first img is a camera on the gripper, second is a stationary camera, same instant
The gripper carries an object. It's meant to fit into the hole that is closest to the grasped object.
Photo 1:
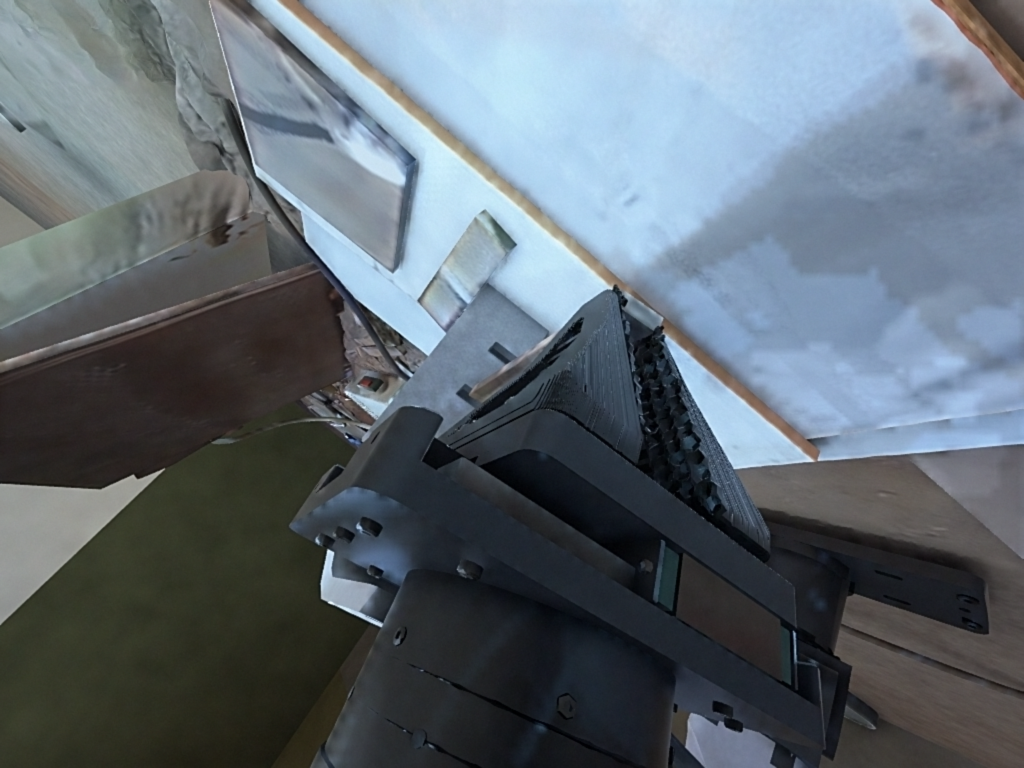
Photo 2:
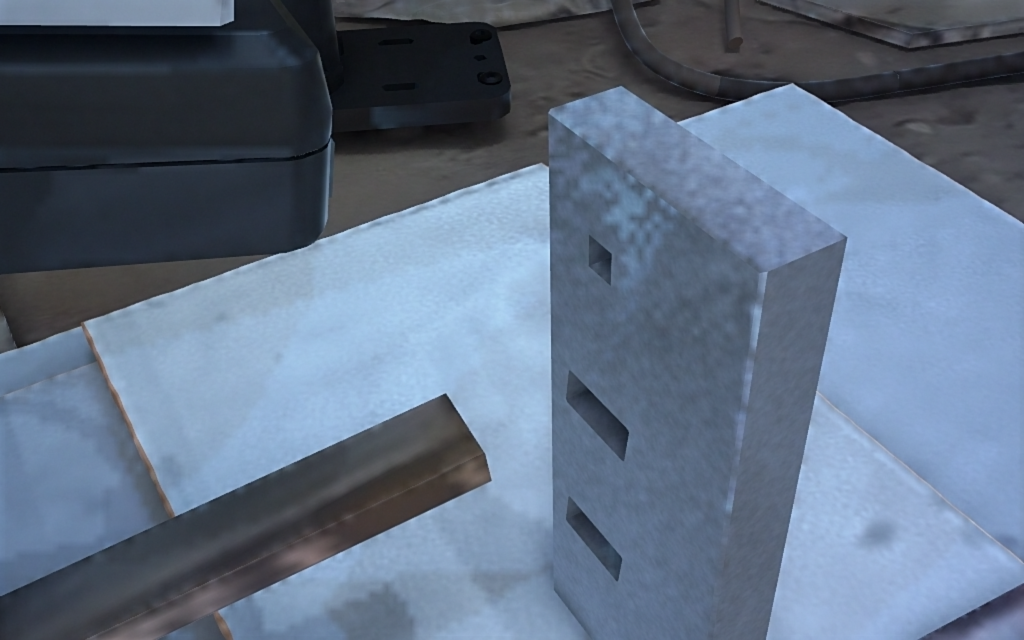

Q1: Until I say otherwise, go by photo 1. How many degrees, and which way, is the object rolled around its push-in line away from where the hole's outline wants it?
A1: 6° counterclockwise.
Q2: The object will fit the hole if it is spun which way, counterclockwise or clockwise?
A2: clockwise
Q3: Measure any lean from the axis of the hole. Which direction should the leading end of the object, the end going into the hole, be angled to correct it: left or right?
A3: right
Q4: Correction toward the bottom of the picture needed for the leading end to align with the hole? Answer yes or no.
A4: No
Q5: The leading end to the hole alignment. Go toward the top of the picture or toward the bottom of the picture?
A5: Up
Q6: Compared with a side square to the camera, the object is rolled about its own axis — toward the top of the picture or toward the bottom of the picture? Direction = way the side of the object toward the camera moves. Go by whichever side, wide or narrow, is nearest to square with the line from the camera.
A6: Down
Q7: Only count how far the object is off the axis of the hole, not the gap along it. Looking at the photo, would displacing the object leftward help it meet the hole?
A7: Yes
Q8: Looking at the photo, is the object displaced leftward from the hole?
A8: No
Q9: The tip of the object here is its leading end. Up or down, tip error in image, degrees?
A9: Down 4°
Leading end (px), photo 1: (485, 399)
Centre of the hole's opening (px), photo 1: (473, 398)
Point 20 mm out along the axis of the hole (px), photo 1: (482, 389)
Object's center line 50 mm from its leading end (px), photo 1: (540, 367)
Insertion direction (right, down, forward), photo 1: [-0.33, 0.25, 0.91]
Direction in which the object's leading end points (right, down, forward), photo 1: [-0.52, 0.30, 0.80]
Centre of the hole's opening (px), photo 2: (596, 415)
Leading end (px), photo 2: (471, 434)
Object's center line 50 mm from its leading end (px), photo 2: (189, 565)
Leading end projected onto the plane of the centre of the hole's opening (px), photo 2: (583, 384)
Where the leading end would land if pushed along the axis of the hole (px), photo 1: (474, 407)
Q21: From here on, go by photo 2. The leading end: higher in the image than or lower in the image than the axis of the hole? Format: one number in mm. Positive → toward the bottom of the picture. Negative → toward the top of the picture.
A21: -5.7
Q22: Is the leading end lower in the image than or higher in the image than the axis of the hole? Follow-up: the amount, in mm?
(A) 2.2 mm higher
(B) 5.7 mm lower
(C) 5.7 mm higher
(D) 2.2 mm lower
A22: C
